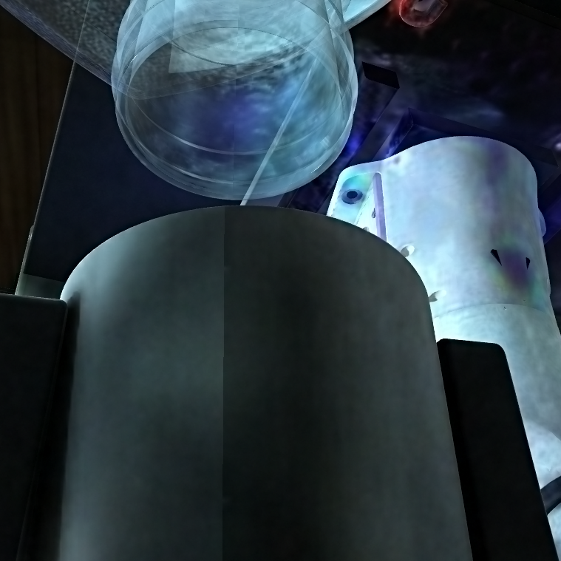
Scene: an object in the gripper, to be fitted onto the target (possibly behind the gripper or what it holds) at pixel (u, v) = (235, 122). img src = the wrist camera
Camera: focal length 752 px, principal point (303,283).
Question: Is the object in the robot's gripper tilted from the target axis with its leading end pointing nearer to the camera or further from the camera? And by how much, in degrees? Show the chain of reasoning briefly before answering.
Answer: If it were straight, the object would be seen about 56° from end-on
It's seen about 55° from end-on
Its tail end leans 56 - 55 = 1° nearer to the camera, so its leading end points further from the camera
=> 1 degree further
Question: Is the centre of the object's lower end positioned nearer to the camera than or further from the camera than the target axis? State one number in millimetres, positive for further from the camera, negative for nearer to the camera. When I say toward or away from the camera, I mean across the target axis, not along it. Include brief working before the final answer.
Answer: Leading end at (247,326), target at (235,122)
Gap along the axis ≈ 35.7 mm
Pushed straight on, it lands at (249,125)
Its miss has a component of 3.1 px further from the camera
Scale that way ≈ 5.27 px/mm
Offset = 3.1 / 5.27 = 0.6 mm
=> 0.6
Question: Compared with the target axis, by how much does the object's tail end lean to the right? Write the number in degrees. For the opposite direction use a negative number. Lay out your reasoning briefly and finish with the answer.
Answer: Leading end at (247,326)
20 mm back along its center line: (249,486)
If it were straight, that would be at (246,488)
The difference has a component of 3.1 px to the right
At about 9.78 px/mm, that's 3.1 / 9.78 = 0.3 mm
Its tail end leans asin(0.3 / 20) = 1° that way, so its leading end points to the left
=> 1
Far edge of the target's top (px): (234,204)
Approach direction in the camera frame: [-0.04, -0.79, 0.61]
